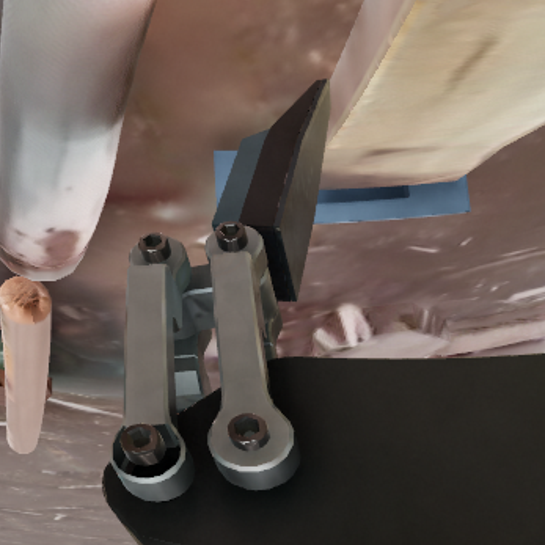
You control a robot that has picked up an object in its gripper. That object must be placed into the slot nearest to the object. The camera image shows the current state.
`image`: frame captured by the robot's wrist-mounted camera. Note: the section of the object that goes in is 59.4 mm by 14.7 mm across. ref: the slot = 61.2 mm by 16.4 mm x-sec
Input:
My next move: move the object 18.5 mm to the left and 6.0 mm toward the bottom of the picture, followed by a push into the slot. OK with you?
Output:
Yes. It's already straight, so go ahead.
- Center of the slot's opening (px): (333, 183)
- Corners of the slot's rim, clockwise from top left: (256, 166), (405, 159), (409, 198), (259, 205)
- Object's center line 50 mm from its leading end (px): (401, 153)
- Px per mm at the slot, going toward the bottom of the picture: 2.4
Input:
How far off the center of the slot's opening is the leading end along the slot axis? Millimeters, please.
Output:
Can't tell exactly from nearly end-on: probably 0 to 31 mm. A look from the side would help.
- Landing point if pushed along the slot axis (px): (379, 172)
